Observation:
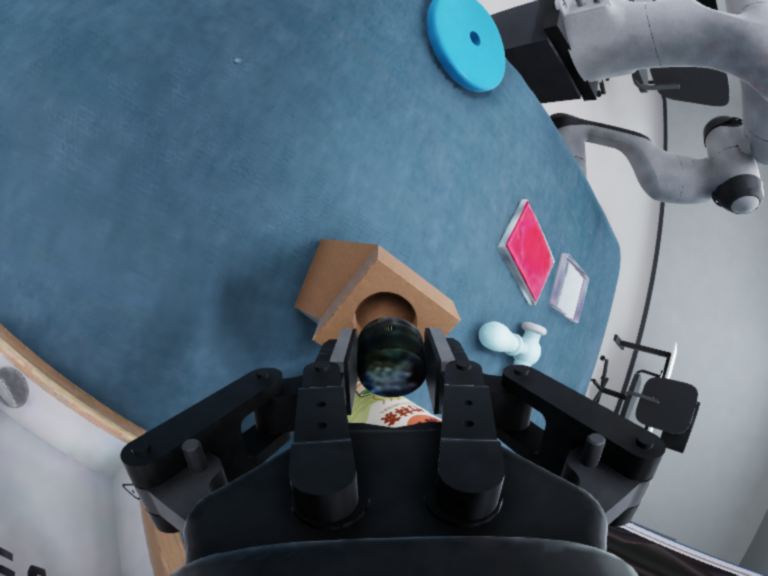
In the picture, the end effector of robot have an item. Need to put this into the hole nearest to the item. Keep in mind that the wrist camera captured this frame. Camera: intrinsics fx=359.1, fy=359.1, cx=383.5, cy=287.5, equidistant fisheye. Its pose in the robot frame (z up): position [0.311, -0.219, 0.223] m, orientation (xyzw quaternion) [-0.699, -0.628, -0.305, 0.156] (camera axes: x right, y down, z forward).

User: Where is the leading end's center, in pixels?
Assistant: (390, 342)

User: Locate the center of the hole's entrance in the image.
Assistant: (385, 322)

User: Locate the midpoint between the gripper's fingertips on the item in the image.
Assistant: (391, 354)

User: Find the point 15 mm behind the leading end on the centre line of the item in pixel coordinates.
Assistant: (391, 366)

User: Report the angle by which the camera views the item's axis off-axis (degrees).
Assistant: 42

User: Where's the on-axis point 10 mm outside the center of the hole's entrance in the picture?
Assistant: (385, 331)

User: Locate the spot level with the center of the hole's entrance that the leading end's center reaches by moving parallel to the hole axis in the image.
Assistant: (389, 316)

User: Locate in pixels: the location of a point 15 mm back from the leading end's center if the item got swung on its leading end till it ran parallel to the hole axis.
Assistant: (391, 360)

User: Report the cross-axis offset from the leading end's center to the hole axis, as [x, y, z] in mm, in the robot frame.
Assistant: [3.5, -1.5, -1.8]

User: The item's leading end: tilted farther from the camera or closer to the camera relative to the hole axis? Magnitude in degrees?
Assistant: 12 degrees closer

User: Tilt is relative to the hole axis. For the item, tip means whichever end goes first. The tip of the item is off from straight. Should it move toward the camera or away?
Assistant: away

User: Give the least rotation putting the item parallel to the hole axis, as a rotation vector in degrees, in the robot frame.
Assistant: [1, -9, -8]

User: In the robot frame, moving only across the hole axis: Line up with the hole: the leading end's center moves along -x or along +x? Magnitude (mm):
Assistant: 3 mm +x

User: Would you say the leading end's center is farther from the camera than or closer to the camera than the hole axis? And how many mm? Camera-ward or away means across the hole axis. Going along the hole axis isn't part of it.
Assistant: 4 mm closer

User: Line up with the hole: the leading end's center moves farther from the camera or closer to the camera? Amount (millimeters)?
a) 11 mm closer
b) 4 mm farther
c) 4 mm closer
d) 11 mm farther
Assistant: b
